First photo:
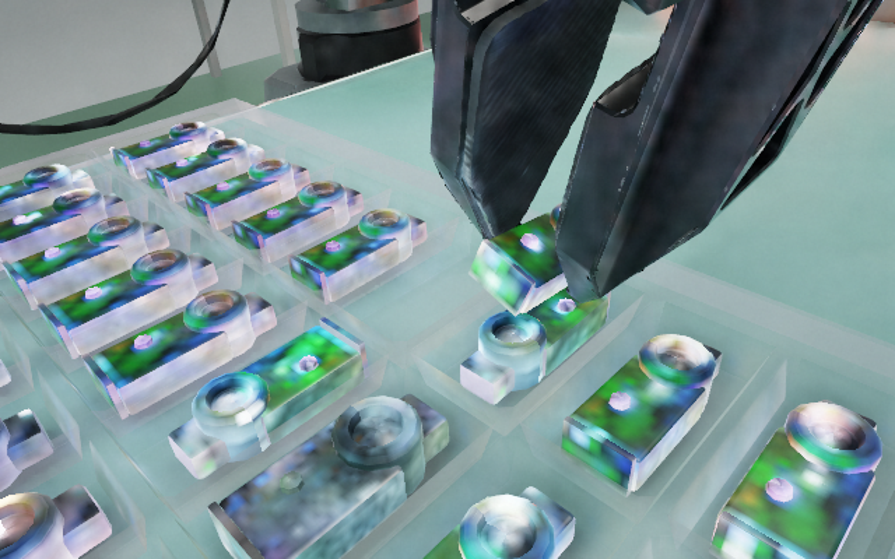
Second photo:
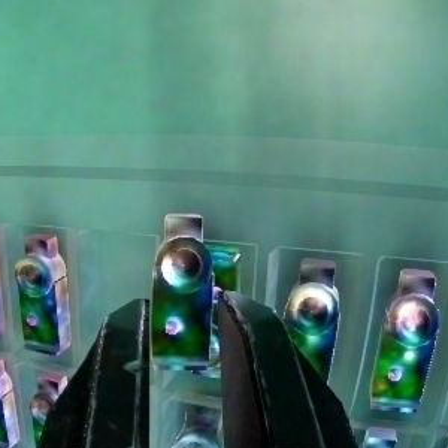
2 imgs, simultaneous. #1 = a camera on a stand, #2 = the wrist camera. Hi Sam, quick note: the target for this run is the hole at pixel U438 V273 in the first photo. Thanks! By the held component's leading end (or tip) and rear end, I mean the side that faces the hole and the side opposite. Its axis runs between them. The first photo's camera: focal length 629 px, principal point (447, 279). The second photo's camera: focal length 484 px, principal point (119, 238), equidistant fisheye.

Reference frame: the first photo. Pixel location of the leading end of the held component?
(544, 264)
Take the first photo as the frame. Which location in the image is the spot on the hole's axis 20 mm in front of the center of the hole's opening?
(432, 183)
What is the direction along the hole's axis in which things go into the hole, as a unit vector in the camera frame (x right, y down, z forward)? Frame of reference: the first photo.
[0.05, 0.82, 0.56]
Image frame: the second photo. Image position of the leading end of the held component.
(181, 288)
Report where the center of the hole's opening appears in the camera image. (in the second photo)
(114, 311)
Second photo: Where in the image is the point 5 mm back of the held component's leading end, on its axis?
(182, 293)
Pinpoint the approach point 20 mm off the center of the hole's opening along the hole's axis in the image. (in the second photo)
(76, 344)
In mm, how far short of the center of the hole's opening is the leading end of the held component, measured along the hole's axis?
4.7 mm
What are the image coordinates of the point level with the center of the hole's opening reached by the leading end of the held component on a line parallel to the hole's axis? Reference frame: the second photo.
(187, 281)
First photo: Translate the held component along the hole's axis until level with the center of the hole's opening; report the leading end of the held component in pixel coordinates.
(543, 284)
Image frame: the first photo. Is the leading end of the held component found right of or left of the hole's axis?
Right
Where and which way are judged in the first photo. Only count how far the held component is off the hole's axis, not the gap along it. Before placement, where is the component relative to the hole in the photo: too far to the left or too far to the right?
It's too far to the right.
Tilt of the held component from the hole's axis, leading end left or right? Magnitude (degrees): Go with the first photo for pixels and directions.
Left, 20.2°
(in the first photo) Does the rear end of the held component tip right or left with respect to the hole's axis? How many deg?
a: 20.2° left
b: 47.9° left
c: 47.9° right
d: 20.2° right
d
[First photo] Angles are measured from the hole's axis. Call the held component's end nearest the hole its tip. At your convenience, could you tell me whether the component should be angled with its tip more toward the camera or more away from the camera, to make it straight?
Toward
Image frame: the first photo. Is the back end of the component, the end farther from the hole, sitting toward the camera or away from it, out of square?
Toward the camera
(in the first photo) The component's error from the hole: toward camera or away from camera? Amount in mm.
Toward camera, 4.5 mm.
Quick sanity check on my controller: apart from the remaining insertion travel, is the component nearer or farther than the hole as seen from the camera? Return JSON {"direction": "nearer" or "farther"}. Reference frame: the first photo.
{"direction": "nearer"}
